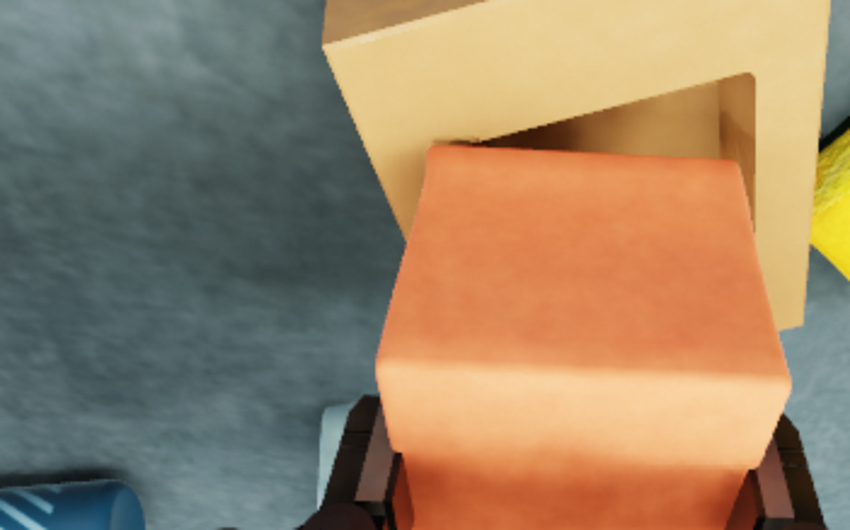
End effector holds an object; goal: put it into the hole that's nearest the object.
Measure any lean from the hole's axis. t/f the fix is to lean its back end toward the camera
false
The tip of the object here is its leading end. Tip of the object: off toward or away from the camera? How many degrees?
Away, 3°
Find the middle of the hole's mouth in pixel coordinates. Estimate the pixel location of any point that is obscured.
(615, 240)
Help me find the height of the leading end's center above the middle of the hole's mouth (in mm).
7 mm
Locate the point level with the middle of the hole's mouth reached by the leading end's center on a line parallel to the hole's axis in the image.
(569, 253)
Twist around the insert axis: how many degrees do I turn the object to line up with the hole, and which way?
13°, counterclockwise
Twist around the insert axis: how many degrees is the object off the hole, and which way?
13°, clockwise
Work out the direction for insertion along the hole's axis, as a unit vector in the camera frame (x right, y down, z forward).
[-0.14, -0.76, 0.63]
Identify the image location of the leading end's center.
(574, 271)
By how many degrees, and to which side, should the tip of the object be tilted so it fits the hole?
9° to the left
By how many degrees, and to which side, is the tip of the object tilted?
9° to the right
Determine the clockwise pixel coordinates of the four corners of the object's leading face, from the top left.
(427, 140), (739, 156), (685, 371), (447, 360)
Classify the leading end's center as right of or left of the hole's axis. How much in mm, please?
left, 12 mm
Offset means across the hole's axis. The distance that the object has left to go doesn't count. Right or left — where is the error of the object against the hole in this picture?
Left
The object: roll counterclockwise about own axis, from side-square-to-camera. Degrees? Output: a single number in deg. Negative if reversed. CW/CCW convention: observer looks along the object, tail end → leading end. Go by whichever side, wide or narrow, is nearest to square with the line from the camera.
-3
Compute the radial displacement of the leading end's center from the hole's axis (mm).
12 mm
